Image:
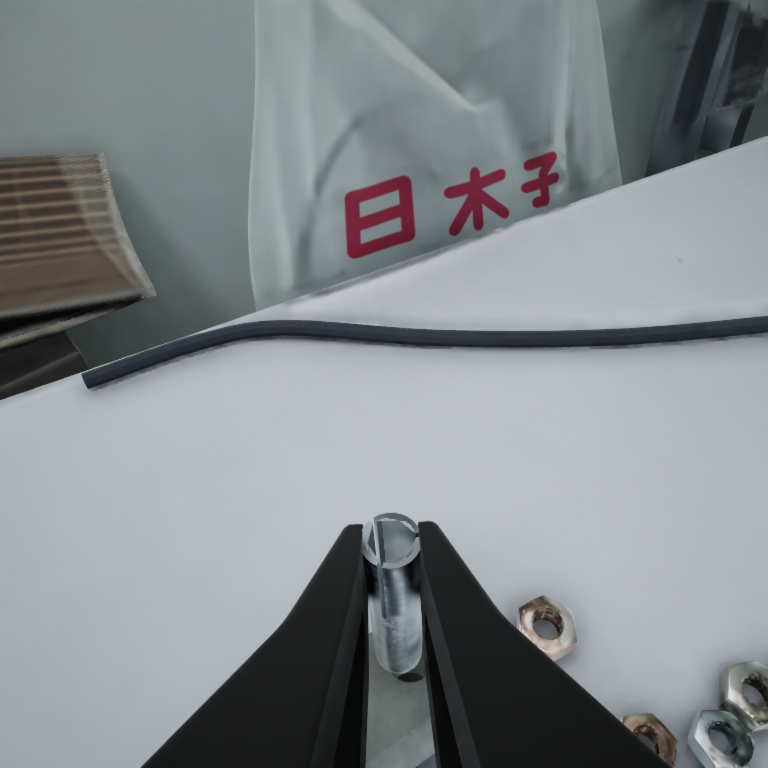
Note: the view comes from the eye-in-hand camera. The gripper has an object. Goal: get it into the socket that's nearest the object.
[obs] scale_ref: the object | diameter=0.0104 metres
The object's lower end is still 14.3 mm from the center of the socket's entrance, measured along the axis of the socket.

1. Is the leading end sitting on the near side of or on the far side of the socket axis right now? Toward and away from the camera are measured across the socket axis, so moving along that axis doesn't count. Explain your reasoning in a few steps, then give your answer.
Leading end at (398, 649), socket at (409, 656)
Gap along the axis ≈ 14.3 mm
Pushed straight in, it lands at (400, 672)
Its miss has a component of 15.5 px to the near side
Scale that way ≈ 4.31 px/mm
Offset = 15.5 / 4.31 = 3.6 mm
Answer: Near side
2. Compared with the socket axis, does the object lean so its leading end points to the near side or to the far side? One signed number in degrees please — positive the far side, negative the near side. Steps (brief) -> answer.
Leading end at (398, 649)
30 mm back along its center line: (394, 586)
If it were straight, that would be at (394, 586)
The difference has a component of 0.1 px to the far side
At about 5.08 px/mm, that's 0.1 / 5.08 = 0.0 mm
Its back end leans asin(0.0 / 30) = 0° that way
Answer: 0
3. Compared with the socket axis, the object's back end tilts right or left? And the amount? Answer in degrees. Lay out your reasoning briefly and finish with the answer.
Leading end at (398, 649)
30 mm back along its center line: (394, 586)
If it were straight, that would be at (394, 586)
The difference has a component of 0.7 px left
At about 5.34 px/mm, that's 0.7 / 5.34 = 0.1 mm
Its back end leans asin(0.1 / 30) = 0° that way
Answer: 0°
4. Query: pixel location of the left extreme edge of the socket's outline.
(385, 657)
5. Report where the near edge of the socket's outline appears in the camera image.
(410, 682)
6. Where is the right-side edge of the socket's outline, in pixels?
(434, 655)
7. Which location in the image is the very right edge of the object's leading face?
(422, 648)
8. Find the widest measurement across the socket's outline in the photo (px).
50
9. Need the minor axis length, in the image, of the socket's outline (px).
48
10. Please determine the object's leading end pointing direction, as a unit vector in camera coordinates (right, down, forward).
[0.05, 0.71, 0.71]
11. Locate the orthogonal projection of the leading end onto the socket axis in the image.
(408, 632)
